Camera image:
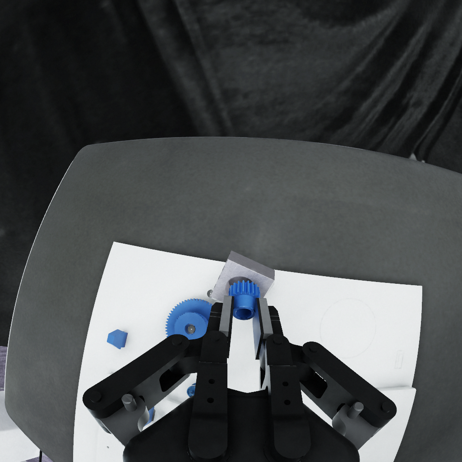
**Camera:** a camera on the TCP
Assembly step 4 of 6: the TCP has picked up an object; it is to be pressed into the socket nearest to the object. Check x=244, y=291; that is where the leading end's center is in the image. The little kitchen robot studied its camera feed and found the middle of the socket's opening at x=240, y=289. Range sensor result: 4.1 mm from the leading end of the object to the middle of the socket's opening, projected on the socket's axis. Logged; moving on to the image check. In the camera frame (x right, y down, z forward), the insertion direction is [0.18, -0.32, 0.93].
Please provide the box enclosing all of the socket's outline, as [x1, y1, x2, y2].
[225, 276, 256, 302]
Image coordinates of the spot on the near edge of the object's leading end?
x=247, y=280
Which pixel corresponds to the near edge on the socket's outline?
x=244, y=276
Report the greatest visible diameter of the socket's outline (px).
32 px
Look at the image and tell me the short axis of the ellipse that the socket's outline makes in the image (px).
26 px
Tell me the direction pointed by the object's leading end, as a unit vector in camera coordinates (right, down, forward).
[0.05, -0.53, 0.84]
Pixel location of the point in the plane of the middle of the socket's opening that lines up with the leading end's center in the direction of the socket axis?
x=245, y=288
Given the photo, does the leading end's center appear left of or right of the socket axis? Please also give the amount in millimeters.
right, 2.7 mm
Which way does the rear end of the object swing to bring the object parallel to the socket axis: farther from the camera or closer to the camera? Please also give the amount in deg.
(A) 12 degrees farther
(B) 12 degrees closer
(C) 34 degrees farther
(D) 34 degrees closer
B
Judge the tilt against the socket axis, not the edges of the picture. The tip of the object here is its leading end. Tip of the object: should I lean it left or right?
Right.
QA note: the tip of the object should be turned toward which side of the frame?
Right
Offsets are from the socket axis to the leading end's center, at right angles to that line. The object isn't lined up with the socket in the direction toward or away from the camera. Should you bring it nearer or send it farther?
Farther
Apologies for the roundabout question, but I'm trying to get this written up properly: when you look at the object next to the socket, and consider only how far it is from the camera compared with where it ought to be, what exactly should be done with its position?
Move it farther from the camera
